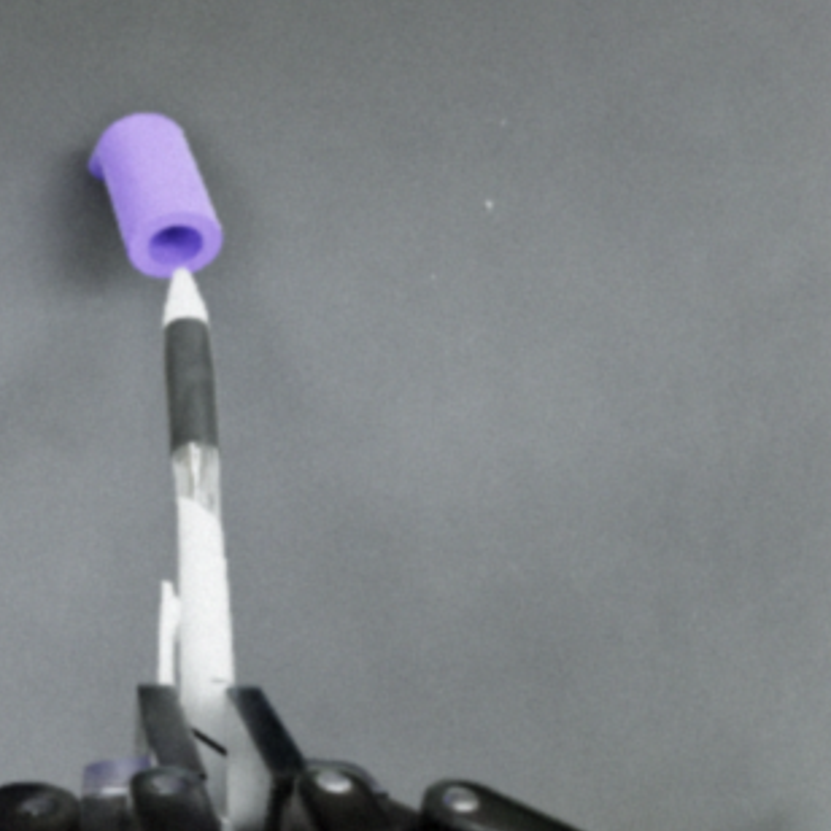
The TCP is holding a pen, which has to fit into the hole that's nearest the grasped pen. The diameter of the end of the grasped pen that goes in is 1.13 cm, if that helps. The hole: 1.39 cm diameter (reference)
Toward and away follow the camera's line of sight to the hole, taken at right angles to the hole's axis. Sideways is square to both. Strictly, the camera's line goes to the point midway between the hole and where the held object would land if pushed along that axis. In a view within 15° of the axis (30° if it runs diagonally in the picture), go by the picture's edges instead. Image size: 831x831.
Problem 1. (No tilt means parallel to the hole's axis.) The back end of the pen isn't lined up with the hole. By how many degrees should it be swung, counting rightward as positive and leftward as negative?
+9.0°
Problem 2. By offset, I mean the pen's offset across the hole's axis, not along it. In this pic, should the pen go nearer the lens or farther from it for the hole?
Nearer
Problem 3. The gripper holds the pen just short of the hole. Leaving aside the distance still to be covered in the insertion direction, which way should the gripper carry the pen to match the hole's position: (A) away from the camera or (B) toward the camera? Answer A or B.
B
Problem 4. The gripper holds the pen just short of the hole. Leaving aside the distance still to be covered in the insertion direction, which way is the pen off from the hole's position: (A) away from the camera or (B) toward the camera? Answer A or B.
A
